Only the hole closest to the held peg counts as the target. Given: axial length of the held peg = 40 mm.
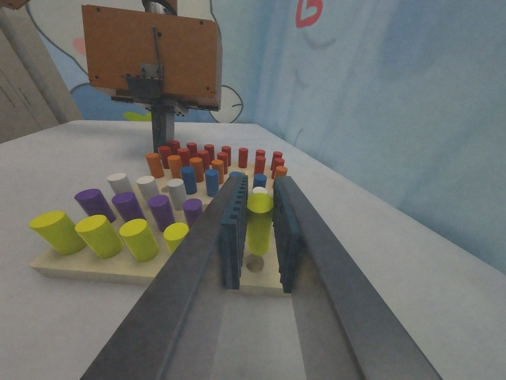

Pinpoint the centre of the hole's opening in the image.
(254, 262)
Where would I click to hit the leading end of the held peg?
(258, 245)
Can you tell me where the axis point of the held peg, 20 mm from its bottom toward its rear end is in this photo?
(259, 226)
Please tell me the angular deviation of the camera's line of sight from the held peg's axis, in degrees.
30
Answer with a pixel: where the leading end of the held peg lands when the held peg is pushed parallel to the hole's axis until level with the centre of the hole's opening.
(255, 262)
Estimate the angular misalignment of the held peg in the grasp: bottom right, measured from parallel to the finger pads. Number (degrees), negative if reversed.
0
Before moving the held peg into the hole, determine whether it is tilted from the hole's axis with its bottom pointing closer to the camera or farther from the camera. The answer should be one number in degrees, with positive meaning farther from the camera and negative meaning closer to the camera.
6
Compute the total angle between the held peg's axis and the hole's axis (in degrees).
7
